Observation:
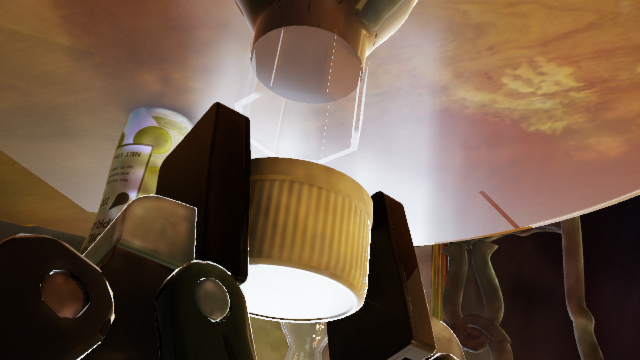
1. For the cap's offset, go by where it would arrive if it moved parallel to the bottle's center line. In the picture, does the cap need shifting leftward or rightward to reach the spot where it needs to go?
It needs shifting leftward.
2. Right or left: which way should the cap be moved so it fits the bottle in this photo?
left
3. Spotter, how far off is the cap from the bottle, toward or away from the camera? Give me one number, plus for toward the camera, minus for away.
-4 mm
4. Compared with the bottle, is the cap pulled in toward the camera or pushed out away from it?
Pushed out
